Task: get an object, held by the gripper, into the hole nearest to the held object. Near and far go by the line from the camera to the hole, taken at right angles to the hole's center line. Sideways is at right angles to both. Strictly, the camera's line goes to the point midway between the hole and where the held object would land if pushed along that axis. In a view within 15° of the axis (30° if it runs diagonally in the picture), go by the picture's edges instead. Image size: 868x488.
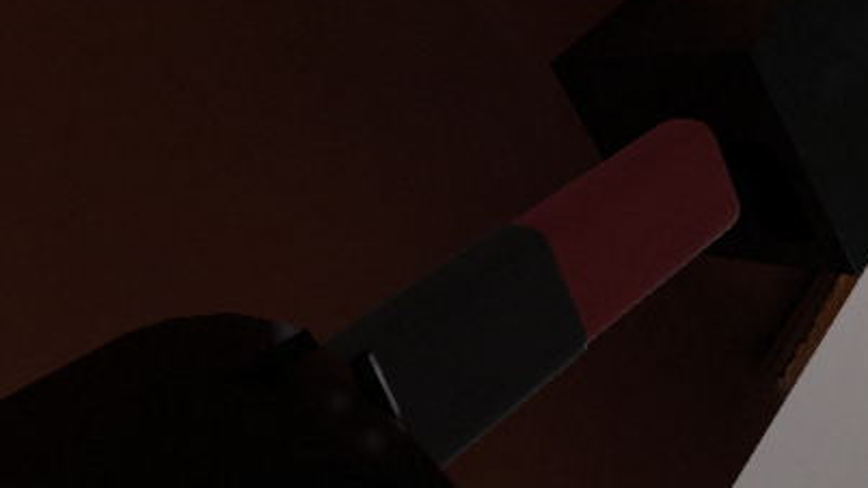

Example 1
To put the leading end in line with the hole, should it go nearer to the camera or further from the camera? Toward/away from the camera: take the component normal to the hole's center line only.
Further

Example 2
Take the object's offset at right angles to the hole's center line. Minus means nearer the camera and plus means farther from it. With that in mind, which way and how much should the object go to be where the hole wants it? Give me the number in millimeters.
+3.1 mm

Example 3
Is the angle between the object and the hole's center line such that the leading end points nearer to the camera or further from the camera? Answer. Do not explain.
Further

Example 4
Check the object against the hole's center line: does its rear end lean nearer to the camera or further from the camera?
Nearer

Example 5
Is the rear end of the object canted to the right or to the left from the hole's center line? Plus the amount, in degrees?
8.0° left

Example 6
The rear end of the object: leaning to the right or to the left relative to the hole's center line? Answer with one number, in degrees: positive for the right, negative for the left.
-8.0

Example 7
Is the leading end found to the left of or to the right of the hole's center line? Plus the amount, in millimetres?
10.8 mm left

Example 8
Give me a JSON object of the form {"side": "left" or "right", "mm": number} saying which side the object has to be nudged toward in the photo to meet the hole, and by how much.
{"side": "right", "mm": 10.8}
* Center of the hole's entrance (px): (769, 194)
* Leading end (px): (711, 162)
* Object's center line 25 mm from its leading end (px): (604, 245)
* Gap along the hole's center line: 5.2 mm
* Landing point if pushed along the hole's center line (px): (728, 144)
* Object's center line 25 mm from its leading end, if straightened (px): (618, 264)
